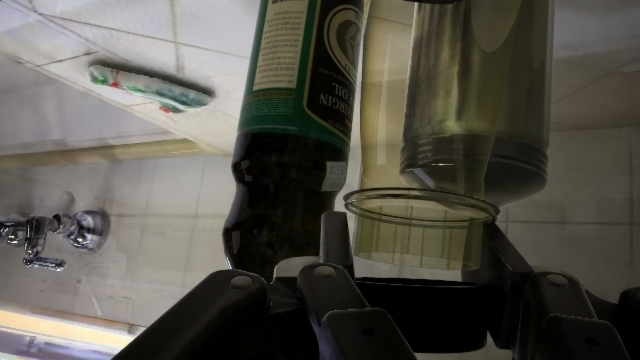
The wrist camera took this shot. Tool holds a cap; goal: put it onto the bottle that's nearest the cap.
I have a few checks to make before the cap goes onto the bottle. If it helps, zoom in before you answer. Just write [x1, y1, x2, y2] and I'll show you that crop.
[290, 100, 550, 360]
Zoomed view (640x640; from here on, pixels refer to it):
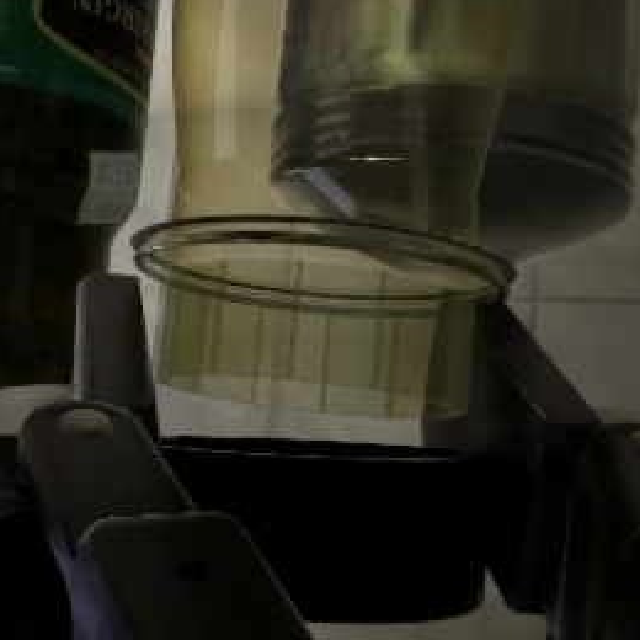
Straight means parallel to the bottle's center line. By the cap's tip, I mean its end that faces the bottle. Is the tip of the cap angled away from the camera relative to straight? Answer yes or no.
no
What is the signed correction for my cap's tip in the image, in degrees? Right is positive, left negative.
3.4°
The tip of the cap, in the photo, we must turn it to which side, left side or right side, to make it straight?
right
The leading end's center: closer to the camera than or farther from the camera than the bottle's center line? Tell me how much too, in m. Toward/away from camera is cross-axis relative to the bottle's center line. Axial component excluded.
Can't tell exactly from this view: probably between 0.0060 m closer and 0.0060 m farther. I'd look again from closer, or from another side.
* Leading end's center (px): [301, 445]
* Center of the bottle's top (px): [306, 398]
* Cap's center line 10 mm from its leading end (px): [299, 536]
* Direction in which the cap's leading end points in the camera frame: [0.04, -0.99, 0.12]
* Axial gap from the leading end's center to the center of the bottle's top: 0.0053 m
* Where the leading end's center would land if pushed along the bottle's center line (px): [305, 398]
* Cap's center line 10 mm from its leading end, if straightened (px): [294, 536]
